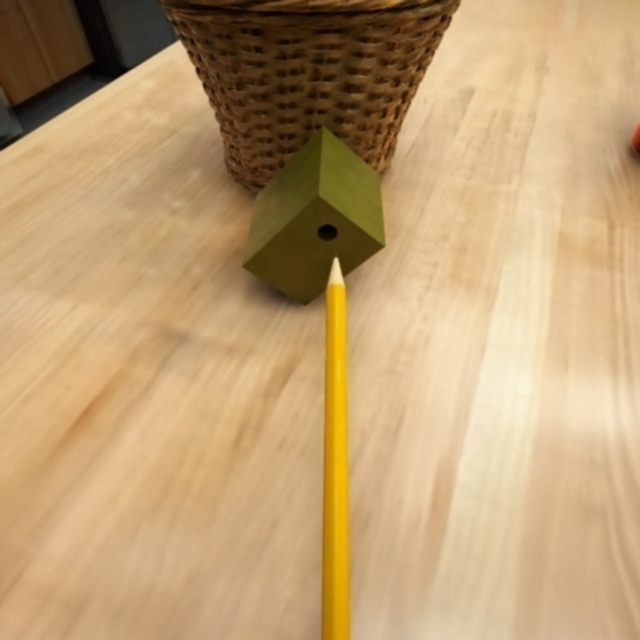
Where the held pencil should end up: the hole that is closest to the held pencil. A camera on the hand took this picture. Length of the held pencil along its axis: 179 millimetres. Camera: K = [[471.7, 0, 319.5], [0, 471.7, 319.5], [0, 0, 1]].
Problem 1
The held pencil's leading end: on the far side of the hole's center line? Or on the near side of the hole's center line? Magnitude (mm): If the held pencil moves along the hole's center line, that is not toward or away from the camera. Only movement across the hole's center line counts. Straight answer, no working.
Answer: near side, 7 mm
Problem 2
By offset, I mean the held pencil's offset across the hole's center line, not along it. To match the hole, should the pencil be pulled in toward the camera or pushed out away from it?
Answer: Pushed out
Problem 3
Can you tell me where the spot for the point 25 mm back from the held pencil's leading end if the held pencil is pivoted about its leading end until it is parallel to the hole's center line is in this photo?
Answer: (334, 298)
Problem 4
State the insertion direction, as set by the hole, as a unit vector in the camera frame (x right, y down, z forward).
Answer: [0.04, -0.76, 0.65]
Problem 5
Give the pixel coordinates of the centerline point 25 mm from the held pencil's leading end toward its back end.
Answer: (335, 304)
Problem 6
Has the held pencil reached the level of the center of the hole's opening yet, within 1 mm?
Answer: no
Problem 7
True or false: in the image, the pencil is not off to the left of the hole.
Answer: True
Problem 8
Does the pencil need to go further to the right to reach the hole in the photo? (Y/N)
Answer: N
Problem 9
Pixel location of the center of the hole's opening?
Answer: (327, 232)
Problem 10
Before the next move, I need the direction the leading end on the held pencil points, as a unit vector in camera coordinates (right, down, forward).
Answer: [0.02, -0.83, 0.55]
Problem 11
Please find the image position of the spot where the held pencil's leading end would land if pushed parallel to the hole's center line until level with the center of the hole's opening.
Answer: (336, 220)
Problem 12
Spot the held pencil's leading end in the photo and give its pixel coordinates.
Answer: (335, 253)
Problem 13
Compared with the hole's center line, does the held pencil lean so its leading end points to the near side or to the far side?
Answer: near side
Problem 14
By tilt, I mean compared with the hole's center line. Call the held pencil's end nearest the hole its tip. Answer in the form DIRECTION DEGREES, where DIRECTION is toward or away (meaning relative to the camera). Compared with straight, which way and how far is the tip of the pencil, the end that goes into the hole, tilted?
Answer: toward 7
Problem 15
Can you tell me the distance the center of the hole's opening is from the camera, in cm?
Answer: 20.9 cm
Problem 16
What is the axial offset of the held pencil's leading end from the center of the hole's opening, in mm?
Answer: 21 mm
